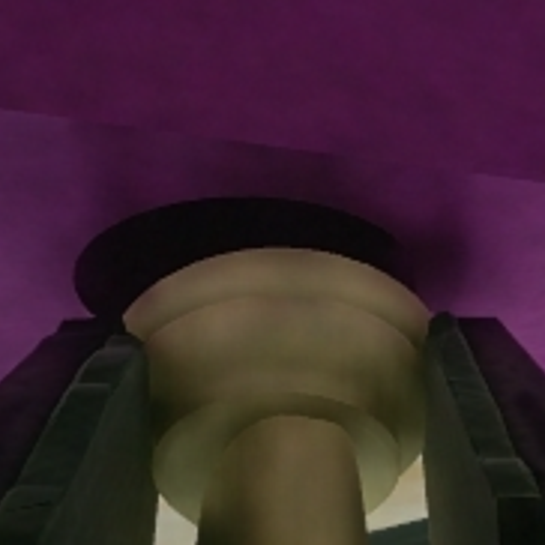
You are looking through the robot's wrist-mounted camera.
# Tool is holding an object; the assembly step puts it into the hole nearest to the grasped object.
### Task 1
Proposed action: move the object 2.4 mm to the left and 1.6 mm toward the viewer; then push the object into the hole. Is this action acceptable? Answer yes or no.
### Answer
No. Swing the object's tail end 12° away from the viewer, pivoting on its leading end. Then make that move, and push it straight in.
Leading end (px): (277, 352)
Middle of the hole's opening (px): (246, 283)
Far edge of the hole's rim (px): (246, 359)
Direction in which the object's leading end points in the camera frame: [-0.05, -0.66, 0.75]
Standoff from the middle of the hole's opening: 5.0 mm
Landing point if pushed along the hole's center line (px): (277, 293)
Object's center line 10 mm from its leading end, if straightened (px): (276, 476)
